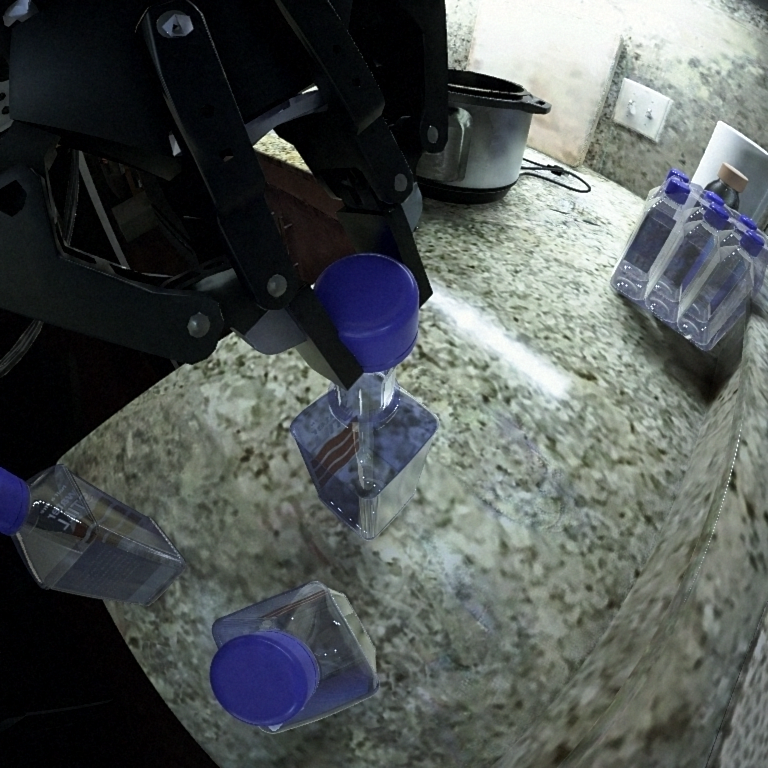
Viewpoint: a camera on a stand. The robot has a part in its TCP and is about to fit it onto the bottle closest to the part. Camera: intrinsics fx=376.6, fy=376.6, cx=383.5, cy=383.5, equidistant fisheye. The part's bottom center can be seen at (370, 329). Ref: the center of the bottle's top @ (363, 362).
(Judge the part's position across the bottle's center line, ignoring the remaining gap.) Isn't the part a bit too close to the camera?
Yes
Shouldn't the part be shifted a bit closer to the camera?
No
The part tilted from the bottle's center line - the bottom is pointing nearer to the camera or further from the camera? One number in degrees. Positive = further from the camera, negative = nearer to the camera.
11
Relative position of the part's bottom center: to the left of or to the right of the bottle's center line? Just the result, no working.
right
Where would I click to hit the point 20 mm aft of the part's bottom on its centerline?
(364, 293)
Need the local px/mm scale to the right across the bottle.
2.5
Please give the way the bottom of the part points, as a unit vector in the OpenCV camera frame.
[0.06, 0.38, 0.92]
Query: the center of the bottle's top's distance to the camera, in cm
14.8 cm
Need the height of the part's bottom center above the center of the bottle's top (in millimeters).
26.0 mm
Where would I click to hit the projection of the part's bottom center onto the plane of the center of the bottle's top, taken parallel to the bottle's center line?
(370, 374)
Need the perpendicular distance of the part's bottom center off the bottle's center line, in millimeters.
6.2 mm
